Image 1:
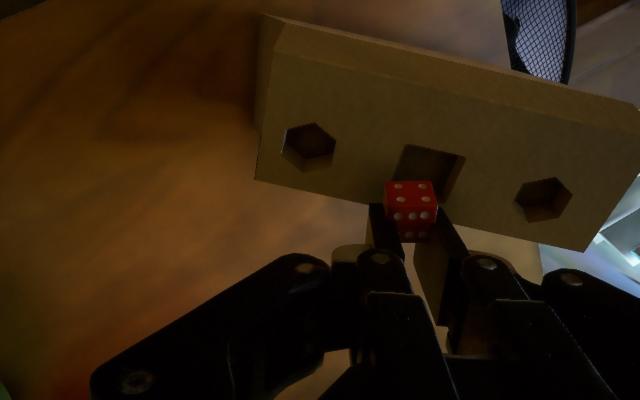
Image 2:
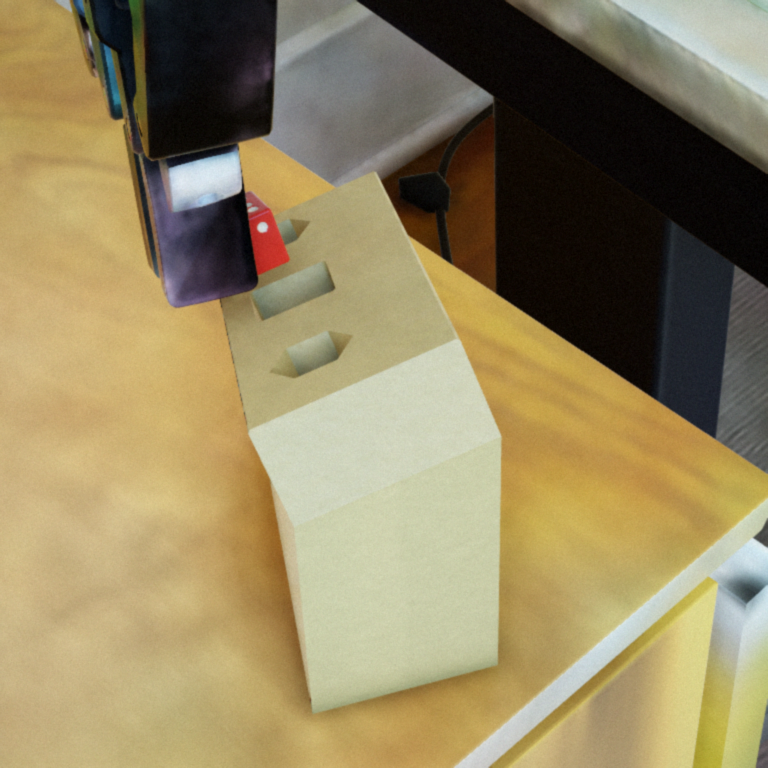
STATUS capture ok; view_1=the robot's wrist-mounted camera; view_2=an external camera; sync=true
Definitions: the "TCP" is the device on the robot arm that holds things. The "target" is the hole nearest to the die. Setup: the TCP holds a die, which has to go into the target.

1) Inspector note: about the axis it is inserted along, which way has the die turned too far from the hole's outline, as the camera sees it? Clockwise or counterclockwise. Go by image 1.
counterclockwise
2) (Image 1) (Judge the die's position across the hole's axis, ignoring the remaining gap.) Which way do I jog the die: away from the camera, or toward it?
toward
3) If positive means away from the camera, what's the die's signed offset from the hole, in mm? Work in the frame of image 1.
+3 mm
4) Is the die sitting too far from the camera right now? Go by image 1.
Yes
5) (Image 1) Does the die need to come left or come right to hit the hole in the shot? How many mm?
Right, 7 mm
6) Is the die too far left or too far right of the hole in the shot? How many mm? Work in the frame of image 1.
Left, 7 mm
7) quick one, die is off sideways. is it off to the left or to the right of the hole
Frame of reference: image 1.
to the left
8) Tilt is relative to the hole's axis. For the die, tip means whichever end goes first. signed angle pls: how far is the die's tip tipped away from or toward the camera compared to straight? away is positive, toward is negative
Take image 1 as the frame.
+2°
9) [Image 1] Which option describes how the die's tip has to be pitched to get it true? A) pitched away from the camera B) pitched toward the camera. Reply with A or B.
B
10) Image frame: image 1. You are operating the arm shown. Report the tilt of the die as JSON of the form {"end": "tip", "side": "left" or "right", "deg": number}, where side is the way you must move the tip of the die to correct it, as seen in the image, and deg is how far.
{"end": "tip", "side": "right", "deg": 6}
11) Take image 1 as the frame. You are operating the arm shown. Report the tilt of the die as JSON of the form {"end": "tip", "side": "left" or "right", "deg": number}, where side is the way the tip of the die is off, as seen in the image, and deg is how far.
{"end": "tip", "side": "left", "deg": 6}
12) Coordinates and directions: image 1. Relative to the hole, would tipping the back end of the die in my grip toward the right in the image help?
No
